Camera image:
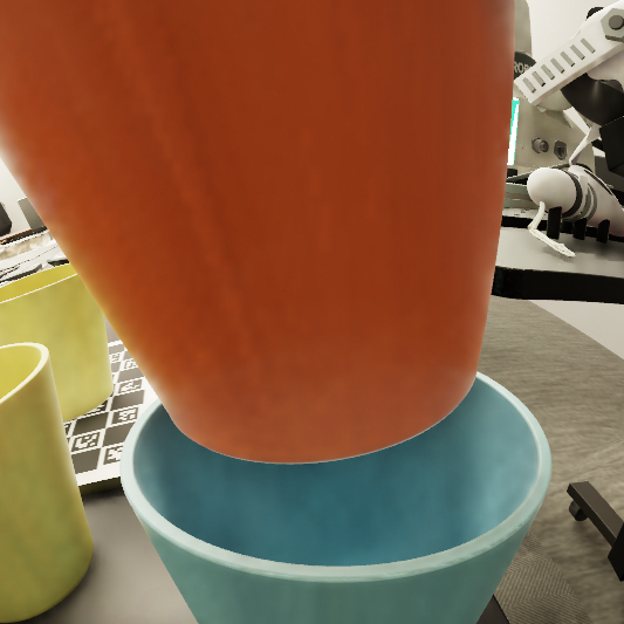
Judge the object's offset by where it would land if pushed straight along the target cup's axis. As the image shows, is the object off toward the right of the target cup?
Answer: No

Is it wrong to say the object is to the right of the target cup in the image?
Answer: Yes

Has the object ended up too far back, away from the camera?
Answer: Yes

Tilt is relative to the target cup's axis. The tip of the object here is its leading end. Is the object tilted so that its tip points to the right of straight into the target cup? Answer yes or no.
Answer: yes

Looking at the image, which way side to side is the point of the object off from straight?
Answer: Right

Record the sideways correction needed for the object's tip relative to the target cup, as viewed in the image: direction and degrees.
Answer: Left, 6°

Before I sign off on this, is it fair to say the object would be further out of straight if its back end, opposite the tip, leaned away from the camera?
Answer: No
